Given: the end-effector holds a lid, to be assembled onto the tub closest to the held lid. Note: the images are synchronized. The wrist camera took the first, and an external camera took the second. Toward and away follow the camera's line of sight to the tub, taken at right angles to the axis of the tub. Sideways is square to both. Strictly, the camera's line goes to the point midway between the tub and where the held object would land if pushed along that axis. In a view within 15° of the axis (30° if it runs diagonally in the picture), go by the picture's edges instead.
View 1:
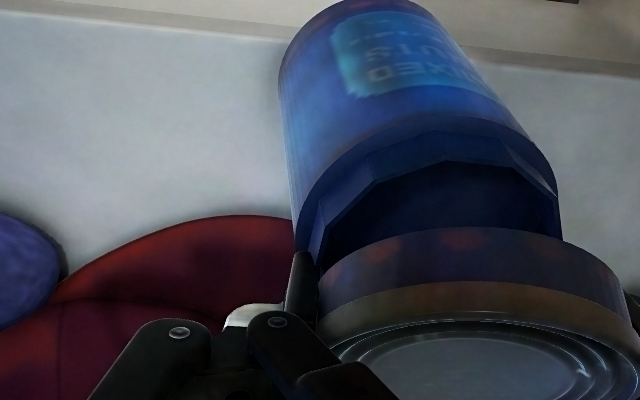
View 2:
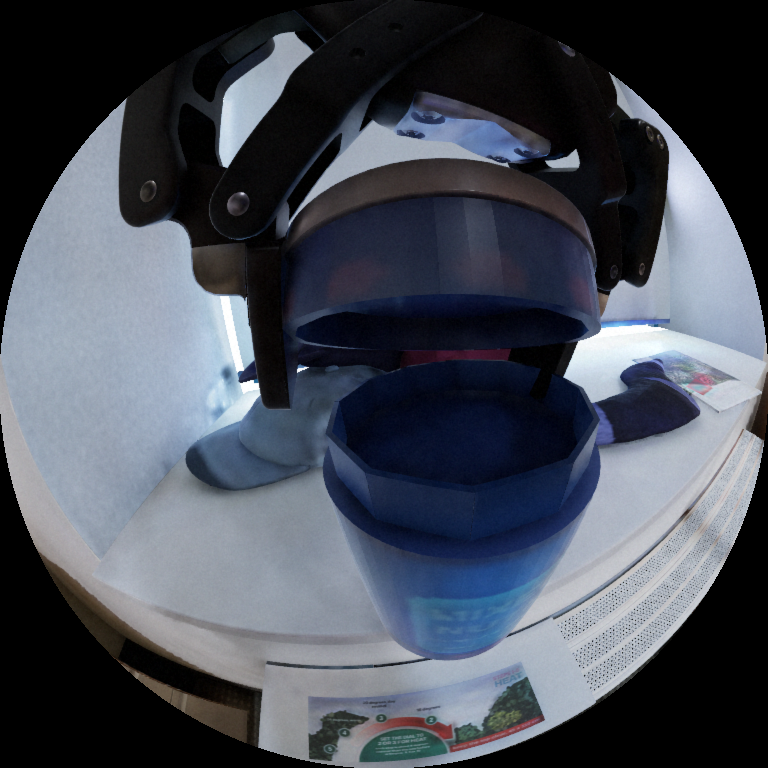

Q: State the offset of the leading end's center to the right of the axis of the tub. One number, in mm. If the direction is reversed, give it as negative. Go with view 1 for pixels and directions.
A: 0.3

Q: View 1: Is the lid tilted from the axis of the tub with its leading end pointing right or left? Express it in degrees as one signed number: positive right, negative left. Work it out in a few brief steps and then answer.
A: Leading end at [460, 314]
10 mm back along its center line: [462, 353]
If it were straight, that would be at [473, 347]
The difference has a component of 11.9 px left
At about 4.32 px/mm, that's 11.9 / 4.32 = 2.8 mm
Its rear end leans asin(2.8 / 10) = 16° that way, so its leading end points right
=> 16

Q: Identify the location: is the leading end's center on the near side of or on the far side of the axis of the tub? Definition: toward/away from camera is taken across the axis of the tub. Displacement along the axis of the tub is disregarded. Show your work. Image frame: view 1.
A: View 1: leading end at [460, 314], tub at [438, 263]
View 2: leading end at [441, 338], tub at [462, 394]
Let g be the gap along the axis, d the offset away from view 1's camera, and s the offset to the right in view 1
s ≈ 0.3 mm
In view 1 it looks 13.6 mm out along the axis: 0.72 g + 0.69 d = 13.6
In view 2 it looks -4.4 mm across the axis (right is positive): -0.79 d - 0.61 s = -4.4
Solving: g = 13.8 mm, d = 5.3 mm
=> Far side

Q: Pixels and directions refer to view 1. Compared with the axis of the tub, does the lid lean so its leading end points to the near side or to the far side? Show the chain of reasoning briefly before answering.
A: Leading end at [460, 314]
10 mm back along its center line: [462, 353]
If it were straight, that would be at [473, 347]
The difference has a component of 4.1 px to the far side
At about 2.61 px/mm, that's 4.1 / 2.61 = 1.6 mm
Its rear end leans asin(1.6 / 10) = 9° that way, so its leading end points to the near side
=> Near side
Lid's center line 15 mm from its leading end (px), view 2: [439, 279]
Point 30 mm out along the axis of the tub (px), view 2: [453, 267]
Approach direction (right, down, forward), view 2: [0.14, 0.93, 0.33]
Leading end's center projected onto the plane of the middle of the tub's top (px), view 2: [445, 390]
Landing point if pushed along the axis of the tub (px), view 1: [444, 276]

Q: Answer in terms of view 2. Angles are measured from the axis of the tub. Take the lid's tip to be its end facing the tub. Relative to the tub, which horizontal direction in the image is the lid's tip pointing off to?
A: Left

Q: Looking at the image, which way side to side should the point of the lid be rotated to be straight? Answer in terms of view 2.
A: Right
